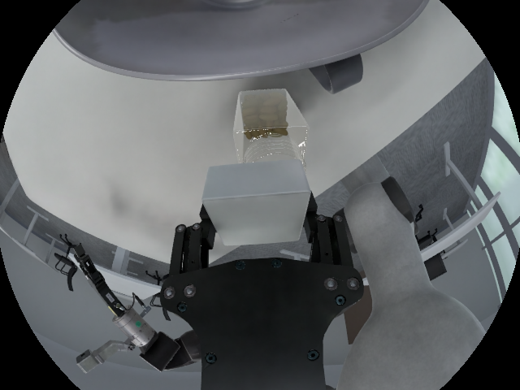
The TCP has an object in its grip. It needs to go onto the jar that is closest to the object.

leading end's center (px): [257, 193]
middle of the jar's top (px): [275, 178]
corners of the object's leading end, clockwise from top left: [207, 166], [301, 158], [294, 213], [225, 218]
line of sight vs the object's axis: 49 degrees
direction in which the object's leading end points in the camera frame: [-0.05, -0.76, 0.65]
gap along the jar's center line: 9.1 mm
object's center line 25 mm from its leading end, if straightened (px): [259, 223]
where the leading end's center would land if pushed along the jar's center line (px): [256, 183]
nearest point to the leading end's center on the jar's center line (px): [277, 187]
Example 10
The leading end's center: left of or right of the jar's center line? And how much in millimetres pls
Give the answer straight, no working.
left, 14.2 mm
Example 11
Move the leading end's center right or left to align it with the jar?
right
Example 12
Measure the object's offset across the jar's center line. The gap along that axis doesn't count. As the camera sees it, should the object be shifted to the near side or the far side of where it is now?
the near side
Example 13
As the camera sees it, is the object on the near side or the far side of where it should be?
the far side
